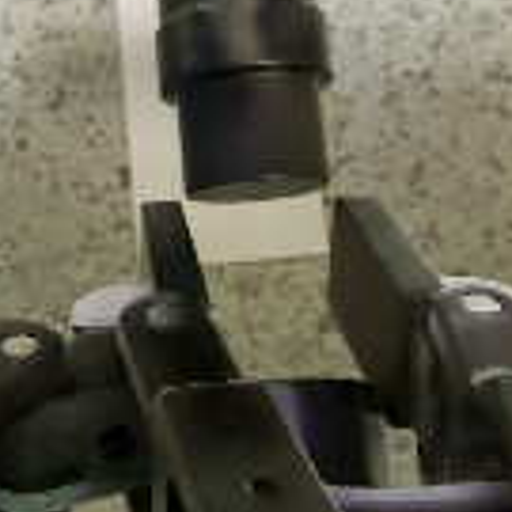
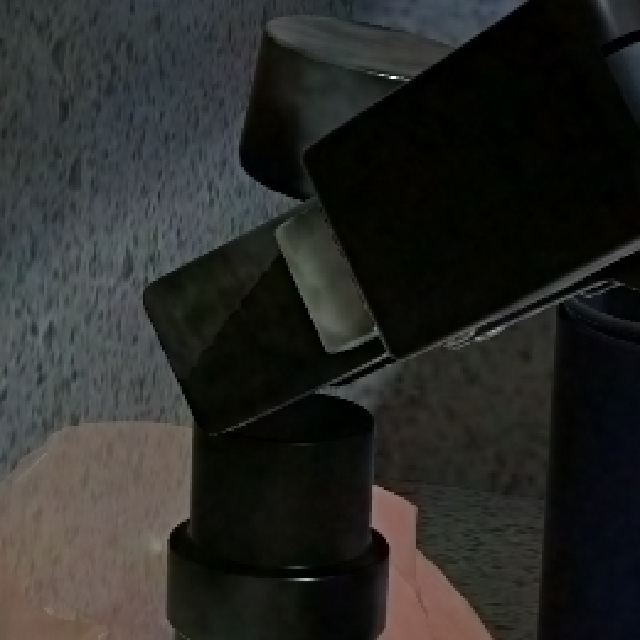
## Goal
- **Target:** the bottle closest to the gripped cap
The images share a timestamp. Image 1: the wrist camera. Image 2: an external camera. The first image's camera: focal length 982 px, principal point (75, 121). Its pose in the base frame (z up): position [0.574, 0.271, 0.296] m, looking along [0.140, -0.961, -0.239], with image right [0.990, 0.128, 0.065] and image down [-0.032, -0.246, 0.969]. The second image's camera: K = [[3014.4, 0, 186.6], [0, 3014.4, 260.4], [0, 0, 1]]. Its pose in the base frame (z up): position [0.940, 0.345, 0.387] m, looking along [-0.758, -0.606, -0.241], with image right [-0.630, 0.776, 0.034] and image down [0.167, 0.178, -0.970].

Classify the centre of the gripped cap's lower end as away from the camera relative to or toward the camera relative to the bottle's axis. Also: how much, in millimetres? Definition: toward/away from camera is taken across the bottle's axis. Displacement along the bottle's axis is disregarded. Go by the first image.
Toward, 7.4 mm
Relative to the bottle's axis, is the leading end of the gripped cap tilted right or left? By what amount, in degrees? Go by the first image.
Right, 1°
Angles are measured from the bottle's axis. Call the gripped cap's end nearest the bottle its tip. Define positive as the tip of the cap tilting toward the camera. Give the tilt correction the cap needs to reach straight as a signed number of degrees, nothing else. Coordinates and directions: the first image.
10
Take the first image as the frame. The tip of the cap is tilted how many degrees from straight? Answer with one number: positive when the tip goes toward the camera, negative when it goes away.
-10°
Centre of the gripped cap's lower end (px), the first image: (279, 390)
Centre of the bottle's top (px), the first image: (257, 192)
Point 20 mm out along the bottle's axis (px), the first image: (270, 312)
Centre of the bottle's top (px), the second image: (284, 413)
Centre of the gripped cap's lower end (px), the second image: (347, 186)
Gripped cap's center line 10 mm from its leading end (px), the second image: (364, 113)
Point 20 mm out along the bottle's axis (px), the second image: (290, 270)
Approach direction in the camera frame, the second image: [-0.03, 0.97, 0.24]
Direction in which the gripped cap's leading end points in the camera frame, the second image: [-0.19, 0.94, 0.28]
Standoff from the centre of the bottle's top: 32.3 mm
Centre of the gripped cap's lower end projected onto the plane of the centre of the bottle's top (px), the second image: (336, 421)
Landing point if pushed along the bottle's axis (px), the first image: (256, 184)
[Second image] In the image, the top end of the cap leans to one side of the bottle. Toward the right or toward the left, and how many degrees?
Toward the right, 9°
